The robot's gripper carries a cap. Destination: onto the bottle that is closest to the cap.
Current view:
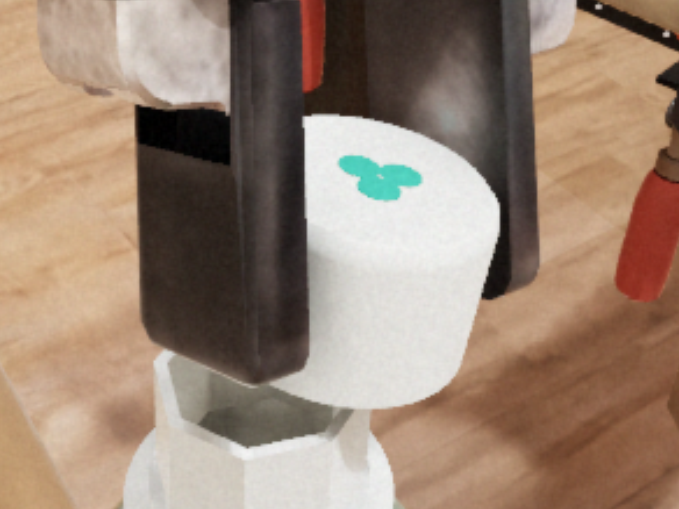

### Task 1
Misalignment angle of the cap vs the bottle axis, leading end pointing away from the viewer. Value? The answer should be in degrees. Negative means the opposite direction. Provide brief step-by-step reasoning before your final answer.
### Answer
If it were straight, the cap would be seen about 47° from end-on
It's seen about 56° from end-on
Its rear end leans 56 - 47 = 9° away from the viewer, so its leading end points toward the viewer
Final answer: -9
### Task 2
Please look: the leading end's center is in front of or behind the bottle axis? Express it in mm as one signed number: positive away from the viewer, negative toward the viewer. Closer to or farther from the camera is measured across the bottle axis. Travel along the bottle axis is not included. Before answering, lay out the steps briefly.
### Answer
Leading end at [335, 319], bottle at [263, 371]
Gap along the axis ≈ 3.8 mm
Pushed straight on, it lands at [334, 344]
Its miss has a component of 28.3 px away from the viewer
Scale that way ≈ 6.42 px/mm
Offset = 28.3 / 6.42 = 4.4 mm
Final answer: 4.4
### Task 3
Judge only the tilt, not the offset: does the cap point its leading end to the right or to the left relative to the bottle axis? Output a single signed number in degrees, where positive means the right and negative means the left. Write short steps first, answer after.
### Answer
Leading end at [335, 319]
10 mm back along its center line: [353, 245]
If it were straight, that would be at [338, 251]
The difference has a component of 15.1 px to the right
At about 9.01 px/mm, that's 15.1 / 9.01 = 1.7 mm
Its rear end leans asin(1.7 / 10) = 10° that way, so its leading end points to the left
Final answer: -10
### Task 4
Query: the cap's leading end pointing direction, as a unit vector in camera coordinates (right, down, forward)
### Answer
[-0.21, 0.92, 0.34]
